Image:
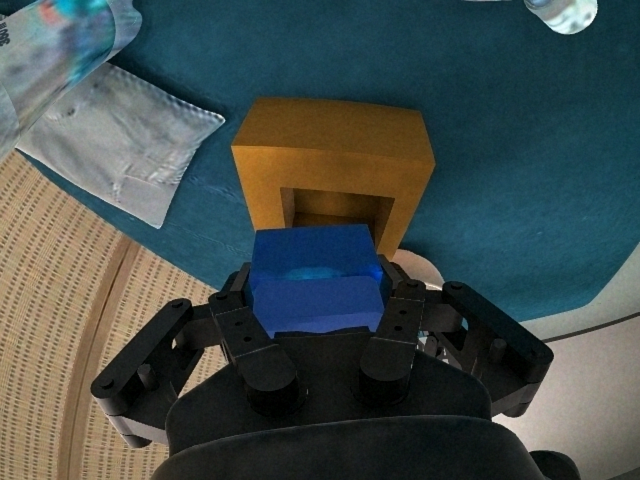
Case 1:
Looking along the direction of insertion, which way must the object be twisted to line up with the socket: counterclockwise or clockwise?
clockwise

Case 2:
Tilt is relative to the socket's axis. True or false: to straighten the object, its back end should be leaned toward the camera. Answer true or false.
false

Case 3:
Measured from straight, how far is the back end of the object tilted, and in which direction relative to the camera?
19°, toward the camera

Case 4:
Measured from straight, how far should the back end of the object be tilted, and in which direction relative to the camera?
19°, away from the camera

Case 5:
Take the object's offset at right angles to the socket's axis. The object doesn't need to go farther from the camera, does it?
No, it doesn't.

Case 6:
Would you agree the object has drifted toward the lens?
No

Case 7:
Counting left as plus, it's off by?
10.3 mm

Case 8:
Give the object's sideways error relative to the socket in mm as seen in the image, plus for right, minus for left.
-10.3 mm

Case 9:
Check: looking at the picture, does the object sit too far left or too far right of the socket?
Too far left

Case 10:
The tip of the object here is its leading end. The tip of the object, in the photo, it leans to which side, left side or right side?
left

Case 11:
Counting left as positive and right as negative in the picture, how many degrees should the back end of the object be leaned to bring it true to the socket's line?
9°

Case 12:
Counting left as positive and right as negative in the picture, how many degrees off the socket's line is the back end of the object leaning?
-9°
